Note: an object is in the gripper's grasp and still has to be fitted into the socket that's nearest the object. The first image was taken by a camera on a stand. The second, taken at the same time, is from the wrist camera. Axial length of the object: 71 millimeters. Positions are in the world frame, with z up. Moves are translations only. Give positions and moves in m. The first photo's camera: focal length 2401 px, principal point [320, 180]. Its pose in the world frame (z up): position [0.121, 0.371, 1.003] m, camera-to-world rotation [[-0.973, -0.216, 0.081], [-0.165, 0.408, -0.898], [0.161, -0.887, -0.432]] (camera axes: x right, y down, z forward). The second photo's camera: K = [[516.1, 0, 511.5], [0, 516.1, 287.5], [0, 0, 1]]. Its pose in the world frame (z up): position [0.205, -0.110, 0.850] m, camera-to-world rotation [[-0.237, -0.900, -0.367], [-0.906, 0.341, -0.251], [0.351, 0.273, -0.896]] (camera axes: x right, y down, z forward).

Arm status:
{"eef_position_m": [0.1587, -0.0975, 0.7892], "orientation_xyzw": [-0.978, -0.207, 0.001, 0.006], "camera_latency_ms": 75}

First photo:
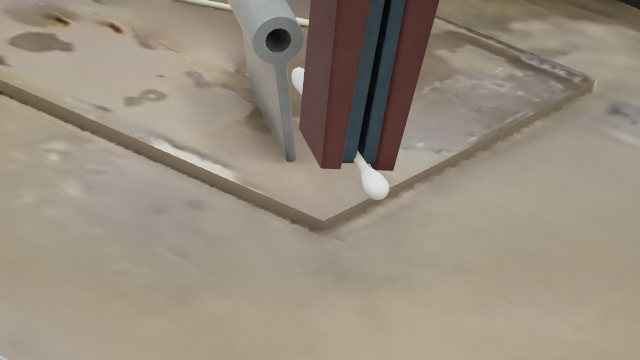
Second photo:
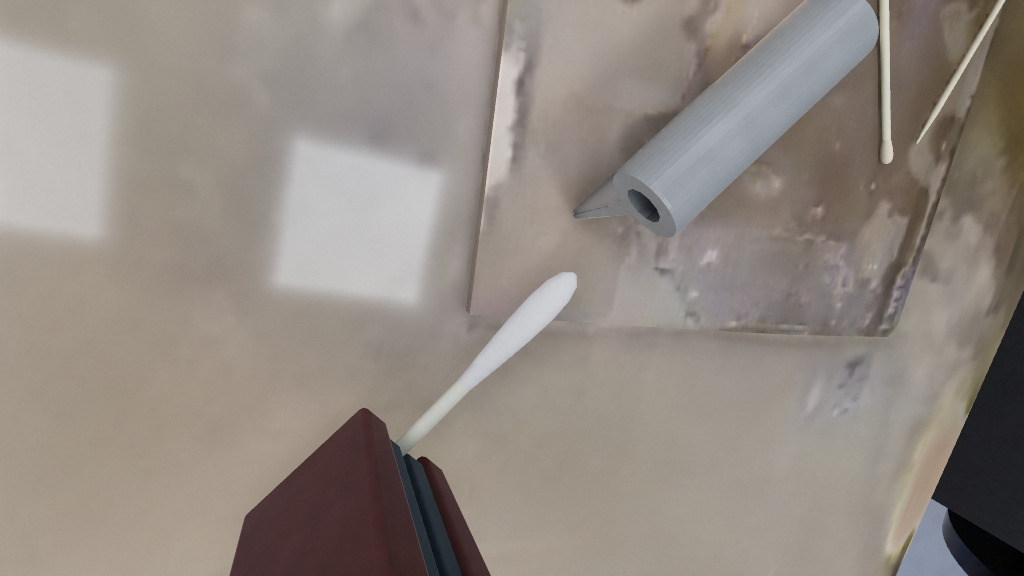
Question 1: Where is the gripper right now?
[0.1587, -0.0975, 0.7892]
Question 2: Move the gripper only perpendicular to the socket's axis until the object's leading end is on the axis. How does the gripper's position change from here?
[0.0014, 0.0006, 0.0016]
